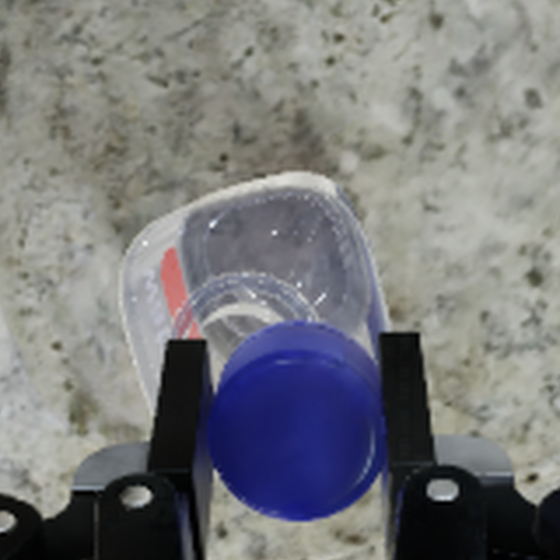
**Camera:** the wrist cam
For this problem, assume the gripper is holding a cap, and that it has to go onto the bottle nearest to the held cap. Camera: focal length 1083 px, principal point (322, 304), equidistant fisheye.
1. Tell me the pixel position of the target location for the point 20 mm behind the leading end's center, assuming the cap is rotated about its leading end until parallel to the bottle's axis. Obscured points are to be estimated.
(298, 430)

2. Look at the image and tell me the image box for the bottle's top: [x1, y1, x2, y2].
[173, 305, 305, 434]

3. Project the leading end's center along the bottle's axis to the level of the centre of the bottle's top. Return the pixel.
(301, 388)

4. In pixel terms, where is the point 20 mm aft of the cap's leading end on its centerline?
(298, 436)

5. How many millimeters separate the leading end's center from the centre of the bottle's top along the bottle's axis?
Can't tell exactly when looking along the axis: probably 0 to 13 mm. A side view would help.

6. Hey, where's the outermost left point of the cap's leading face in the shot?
(216, 400)

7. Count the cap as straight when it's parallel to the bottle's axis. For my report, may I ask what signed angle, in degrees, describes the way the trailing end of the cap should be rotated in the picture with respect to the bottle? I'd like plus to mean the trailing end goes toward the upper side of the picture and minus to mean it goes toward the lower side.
+3°

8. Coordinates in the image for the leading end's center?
(300, 401)

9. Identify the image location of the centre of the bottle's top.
(239, 370)

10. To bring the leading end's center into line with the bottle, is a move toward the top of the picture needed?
yes

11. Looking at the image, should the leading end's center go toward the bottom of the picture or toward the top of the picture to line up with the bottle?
up

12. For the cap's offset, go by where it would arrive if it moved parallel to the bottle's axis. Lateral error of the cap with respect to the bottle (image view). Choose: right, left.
Right

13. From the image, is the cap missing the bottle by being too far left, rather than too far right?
No
